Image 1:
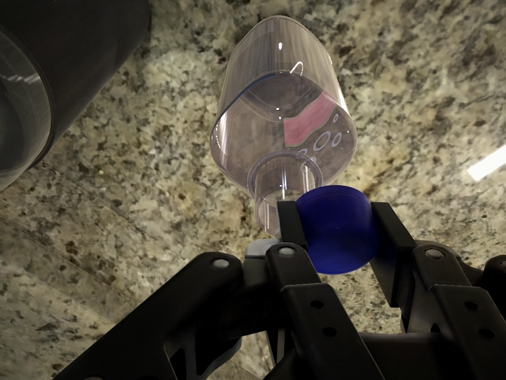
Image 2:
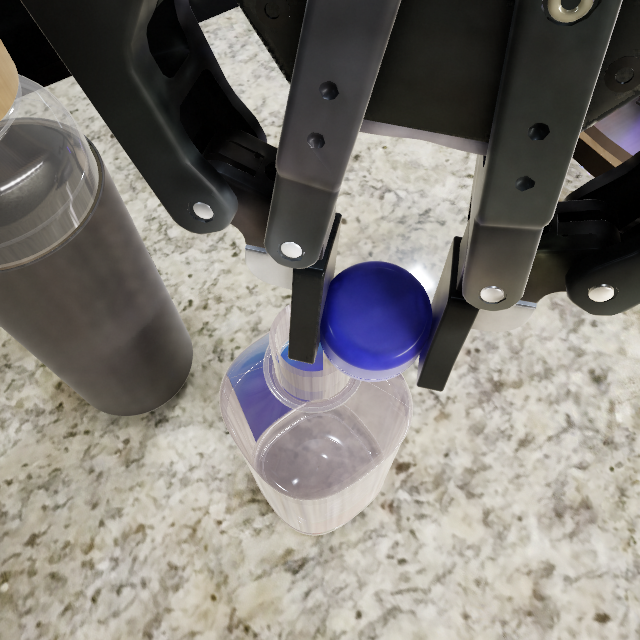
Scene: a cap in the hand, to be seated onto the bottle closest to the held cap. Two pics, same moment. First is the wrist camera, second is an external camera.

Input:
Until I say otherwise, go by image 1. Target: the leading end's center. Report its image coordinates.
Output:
(330, 212)
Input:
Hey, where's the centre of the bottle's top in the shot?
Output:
(286, 212)
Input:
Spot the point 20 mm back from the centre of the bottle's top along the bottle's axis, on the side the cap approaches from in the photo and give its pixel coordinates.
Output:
(288, 246)
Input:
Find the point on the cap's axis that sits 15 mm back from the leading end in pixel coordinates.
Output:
(335, 244)
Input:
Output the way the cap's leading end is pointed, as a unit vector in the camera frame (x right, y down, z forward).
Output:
[0.00, -0.72, 0.69]
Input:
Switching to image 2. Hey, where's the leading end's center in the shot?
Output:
(371, 329)
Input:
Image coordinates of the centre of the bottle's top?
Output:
(312, 336)
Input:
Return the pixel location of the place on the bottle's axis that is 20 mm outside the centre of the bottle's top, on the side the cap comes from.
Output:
(311, 303)
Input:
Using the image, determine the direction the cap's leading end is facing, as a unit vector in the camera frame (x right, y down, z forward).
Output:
[0.03, 0.24, 0.97]
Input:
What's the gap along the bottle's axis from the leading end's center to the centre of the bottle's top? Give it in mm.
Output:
4 mm
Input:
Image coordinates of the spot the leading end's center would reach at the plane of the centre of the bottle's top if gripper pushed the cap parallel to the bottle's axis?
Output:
(370, 335)
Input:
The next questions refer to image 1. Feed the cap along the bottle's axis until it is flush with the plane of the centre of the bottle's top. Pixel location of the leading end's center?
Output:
(329, 205)
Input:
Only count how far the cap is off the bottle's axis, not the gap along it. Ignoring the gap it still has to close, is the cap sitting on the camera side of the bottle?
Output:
Yes
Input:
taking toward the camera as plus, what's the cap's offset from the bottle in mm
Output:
+1 mm
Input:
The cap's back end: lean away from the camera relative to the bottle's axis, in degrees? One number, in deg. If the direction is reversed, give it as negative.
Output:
13
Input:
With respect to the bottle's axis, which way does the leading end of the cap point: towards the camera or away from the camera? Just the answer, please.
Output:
Towards
